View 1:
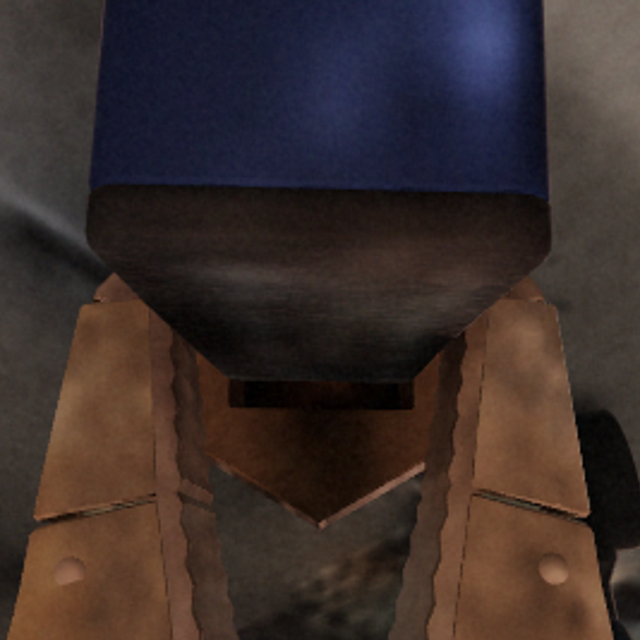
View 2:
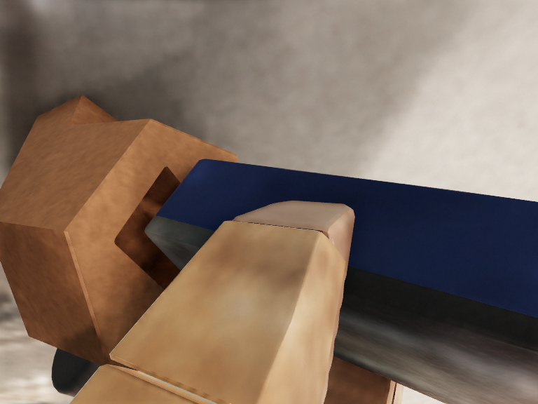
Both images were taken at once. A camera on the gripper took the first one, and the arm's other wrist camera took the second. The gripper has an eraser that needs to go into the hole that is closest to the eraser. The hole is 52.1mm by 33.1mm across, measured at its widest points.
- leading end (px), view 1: (320,325)
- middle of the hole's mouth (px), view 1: (321,352)
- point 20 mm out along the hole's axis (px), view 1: (321,330)
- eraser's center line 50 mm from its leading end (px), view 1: (321,277)
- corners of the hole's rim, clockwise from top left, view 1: (233,296), (411,299), (414,410), (227,408)
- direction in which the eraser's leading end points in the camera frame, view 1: [-0.02, 0.17, 0.99]
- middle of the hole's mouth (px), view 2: (182,246)
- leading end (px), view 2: (205,236)
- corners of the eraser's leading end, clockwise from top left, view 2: (196,158), (255,241), (212,306), (139,230)
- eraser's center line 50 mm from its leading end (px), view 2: (321,269)
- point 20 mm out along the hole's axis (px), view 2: (224,252)
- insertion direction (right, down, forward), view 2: [-0.82, -0.05, 0.57]
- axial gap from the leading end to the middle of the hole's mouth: 8.2 mm
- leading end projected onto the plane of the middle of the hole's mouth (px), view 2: (189,234)
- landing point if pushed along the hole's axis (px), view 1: (320,334)

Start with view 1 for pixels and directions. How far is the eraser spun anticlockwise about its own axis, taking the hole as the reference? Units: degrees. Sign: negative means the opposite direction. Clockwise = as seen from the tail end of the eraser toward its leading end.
-0.5

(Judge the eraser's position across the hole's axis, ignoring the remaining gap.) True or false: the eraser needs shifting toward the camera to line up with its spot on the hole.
True

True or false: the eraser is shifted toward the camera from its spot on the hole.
False

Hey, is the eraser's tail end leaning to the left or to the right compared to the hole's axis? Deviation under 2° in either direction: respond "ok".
ok

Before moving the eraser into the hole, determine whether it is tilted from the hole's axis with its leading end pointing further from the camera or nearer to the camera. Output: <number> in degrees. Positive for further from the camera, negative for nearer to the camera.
+7.2

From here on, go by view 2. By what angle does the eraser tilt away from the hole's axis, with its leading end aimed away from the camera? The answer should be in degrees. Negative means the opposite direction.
+3.2

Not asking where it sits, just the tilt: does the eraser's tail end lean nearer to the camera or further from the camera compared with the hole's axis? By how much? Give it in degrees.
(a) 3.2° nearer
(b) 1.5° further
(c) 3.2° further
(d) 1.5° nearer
a

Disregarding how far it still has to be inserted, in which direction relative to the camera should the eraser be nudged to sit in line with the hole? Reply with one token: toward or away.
toward
